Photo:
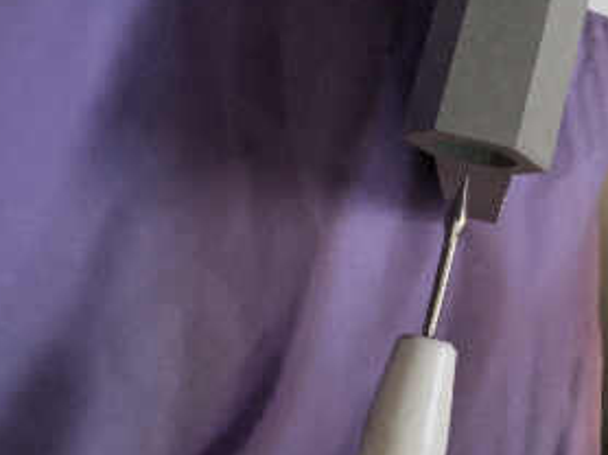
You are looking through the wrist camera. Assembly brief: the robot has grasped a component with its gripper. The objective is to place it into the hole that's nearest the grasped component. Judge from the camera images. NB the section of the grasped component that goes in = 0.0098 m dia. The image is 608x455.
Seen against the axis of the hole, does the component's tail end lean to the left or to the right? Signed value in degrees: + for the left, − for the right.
-1.1

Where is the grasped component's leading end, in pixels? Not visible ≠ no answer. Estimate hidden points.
(466,175)

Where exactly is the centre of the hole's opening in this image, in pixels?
(473,154)

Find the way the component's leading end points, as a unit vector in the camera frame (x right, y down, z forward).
[0.22, -0.95, 0.22]

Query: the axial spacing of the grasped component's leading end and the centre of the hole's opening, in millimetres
3.0 mm

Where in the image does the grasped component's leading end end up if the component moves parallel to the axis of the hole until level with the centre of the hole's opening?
(472,151)

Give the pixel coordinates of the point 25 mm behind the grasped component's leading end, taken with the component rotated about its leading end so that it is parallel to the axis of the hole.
(412,387)

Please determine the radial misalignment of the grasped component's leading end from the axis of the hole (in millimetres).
1.7 mm
